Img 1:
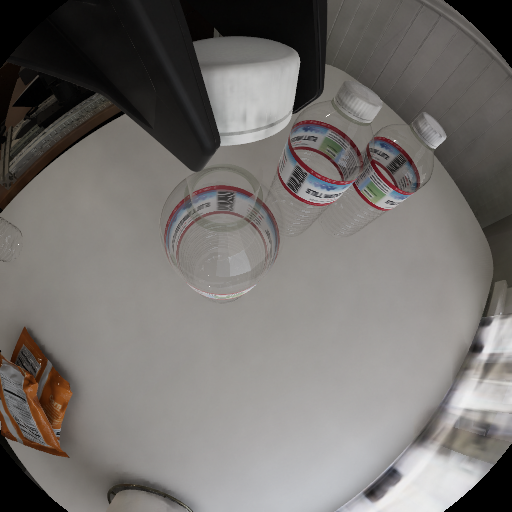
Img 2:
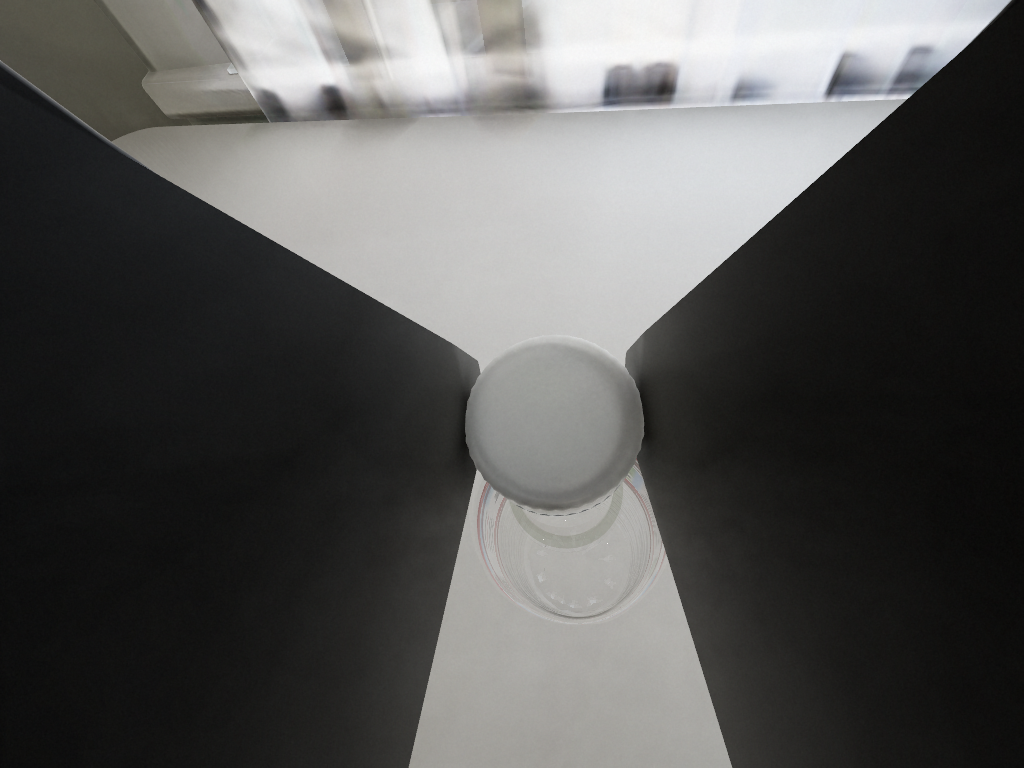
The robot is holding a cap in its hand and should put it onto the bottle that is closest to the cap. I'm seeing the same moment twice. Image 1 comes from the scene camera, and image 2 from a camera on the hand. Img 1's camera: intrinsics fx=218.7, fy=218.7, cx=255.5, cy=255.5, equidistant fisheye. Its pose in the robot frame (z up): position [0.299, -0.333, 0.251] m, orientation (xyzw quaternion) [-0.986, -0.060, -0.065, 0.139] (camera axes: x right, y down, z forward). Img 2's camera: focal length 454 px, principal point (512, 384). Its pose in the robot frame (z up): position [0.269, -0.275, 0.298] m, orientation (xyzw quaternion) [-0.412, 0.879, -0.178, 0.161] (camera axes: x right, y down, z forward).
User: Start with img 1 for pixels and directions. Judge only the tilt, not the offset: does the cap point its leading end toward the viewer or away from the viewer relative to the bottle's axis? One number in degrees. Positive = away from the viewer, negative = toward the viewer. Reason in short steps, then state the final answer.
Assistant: If it were straight, the cap would be seen about 54° from end-on
It's seen about 60° from end-on
Its back end leans 60 - 54 = 6° away from the viewer, so its leading end points toward the viewer
Answer: -6
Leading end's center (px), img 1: (228, 107)
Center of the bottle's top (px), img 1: (223, 193)
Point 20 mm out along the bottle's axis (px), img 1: (224, 158)
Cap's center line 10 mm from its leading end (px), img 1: (226, 68)
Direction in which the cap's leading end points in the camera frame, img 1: [-0.03, 0.36, 0.93]
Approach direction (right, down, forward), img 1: [-0.14, 0.27, 0.95]
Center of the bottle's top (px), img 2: (564, 486)
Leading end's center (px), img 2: (555, 435)
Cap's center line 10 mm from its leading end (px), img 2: (553, 422)
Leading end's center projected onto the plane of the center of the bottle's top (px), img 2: (563, 486)
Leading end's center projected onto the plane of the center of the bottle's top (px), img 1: (224, 193)
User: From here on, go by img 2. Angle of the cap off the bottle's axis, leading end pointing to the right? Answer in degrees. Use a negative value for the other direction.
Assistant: 0
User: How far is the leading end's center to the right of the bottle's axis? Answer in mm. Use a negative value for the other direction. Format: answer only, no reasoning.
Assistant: -0.3
